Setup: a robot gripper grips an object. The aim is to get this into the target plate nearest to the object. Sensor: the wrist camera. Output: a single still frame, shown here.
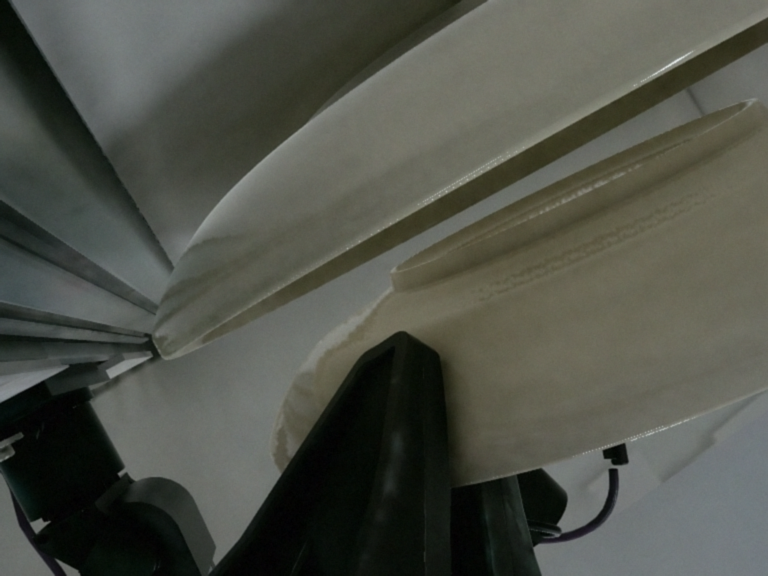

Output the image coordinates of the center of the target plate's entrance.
(532,166)

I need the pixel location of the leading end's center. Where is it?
(558,190)

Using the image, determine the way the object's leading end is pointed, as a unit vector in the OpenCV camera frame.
[-0.44, -0.89, -0.07]

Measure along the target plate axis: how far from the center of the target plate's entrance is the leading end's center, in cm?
0.87 cm

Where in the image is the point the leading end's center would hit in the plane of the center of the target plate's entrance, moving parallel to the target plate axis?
(543,161)

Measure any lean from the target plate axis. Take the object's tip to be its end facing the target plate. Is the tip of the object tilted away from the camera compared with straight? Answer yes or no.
no

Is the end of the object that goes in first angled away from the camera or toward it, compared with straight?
toward

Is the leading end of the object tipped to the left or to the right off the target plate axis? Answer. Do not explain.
right

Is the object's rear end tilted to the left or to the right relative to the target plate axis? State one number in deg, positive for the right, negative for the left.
-3
